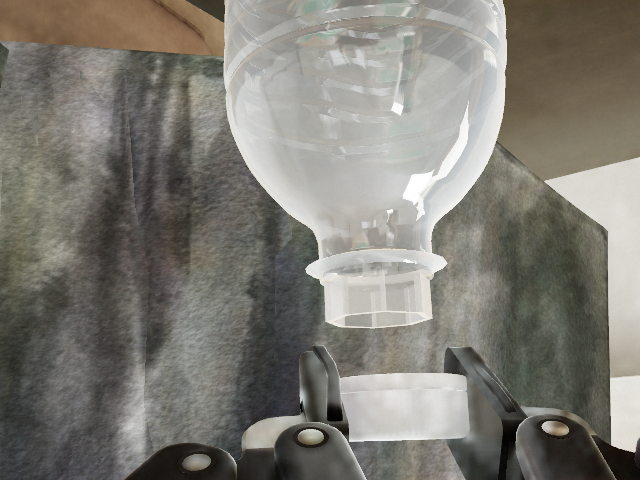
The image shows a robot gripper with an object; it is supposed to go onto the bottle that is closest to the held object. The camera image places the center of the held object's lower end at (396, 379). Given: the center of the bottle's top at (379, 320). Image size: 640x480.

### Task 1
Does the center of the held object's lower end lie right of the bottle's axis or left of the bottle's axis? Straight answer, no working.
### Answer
right
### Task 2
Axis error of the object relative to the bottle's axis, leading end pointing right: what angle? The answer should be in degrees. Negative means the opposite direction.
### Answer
1
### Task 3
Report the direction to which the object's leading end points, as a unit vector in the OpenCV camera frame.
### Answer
[-0.03, -0.96, 0.27]
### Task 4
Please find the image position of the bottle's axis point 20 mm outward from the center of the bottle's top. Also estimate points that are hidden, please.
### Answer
(385, 413)
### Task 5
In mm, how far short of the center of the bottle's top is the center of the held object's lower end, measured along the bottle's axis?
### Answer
13.2 mm
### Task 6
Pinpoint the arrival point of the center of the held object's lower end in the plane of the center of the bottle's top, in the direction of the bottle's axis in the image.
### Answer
(392, 316)
